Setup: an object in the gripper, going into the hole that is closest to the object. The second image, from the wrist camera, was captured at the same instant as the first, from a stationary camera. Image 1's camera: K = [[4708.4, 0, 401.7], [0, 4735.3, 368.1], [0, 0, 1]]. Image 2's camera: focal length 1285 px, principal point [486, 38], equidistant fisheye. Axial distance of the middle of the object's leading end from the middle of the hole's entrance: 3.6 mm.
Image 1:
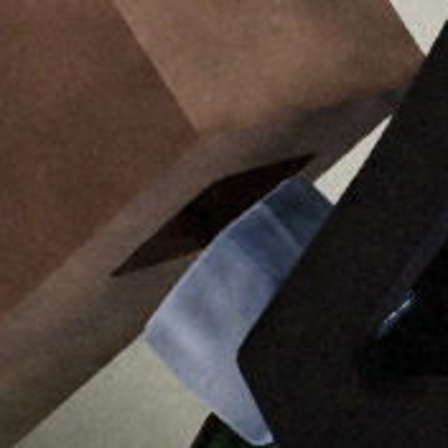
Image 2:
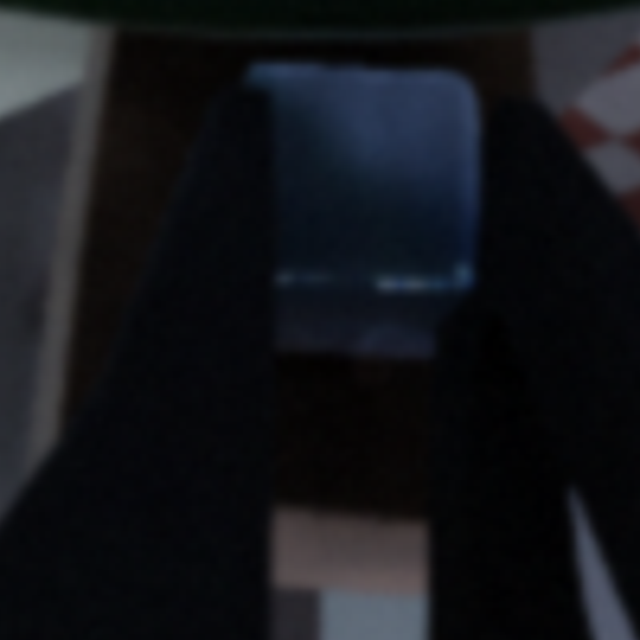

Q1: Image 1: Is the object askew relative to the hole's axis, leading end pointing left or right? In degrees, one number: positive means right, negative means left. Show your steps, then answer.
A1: Leading end at [214, 249]
10 mm back along its center line: [282, 317]
If it were straight, that would be at [265, 329]
The difference has a component of 21.1 px right
At about 9.75 px/mm, that's 21.1 / 9.75 = 2.2 mm
Its back end leans asin(2.2 / 10) = 13° that way, so its leading end points left
Answer: -13
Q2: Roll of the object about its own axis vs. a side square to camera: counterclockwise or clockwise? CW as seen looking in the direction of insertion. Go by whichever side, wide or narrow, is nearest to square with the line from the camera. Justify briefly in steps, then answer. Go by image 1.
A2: Across its leading end, its midline runs from [167, 301] to [261, 195]
Square to the camera, that would run from [153, 310] to [274, 187]
So it's rolled about 35° counterclockwise
Answer: Counterclockwise
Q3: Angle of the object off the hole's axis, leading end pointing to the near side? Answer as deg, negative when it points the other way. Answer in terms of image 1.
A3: 8
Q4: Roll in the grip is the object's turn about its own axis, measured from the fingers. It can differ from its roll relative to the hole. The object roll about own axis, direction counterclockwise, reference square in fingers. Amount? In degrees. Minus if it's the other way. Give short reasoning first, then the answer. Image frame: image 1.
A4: Across its leading end, its midline runs from [167, 301] to [261, 195]
Square in the fingers, that would run from [166, 302] to [263, 194]
So it's rolled about 3° counterclockwise
Answer: 3
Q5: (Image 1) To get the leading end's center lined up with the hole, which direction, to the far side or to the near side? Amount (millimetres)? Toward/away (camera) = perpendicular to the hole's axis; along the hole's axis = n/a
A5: 2.6 mm to the far side
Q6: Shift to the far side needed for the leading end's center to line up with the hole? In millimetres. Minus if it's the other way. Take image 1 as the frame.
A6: 2.6
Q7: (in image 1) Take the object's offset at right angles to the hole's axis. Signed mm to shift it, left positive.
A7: -1.8 mm
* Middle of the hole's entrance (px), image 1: [213, 214]
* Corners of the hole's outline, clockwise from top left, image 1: [101, 281], [214, 179], [324, 149], [212, 248]
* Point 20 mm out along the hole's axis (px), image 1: [315, 375]
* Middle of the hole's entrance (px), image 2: [288, 263]
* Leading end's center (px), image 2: [337, 253]
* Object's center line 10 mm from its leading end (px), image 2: [347, 210]
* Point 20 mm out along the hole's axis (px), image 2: [366, 156]
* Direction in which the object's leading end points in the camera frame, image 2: [-0.18, 0.48, 0.86]
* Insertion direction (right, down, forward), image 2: [-0.40, 0.53, 0.75]
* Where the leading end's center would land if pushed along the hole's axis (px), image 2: [324, 270]
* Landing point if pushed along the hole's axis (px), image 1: [195, 219]
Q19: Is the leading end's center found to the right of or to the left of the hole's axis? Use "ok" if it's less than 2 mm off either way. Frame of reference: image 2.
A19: Right
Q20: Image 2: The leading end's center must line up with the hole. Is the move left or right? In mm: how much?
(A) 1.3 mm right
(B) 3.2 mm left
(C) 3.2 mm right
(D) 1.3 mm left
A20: B
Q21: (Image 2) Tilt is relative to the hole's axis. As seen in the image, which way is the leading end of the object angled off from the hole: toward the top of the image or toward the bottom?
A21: top
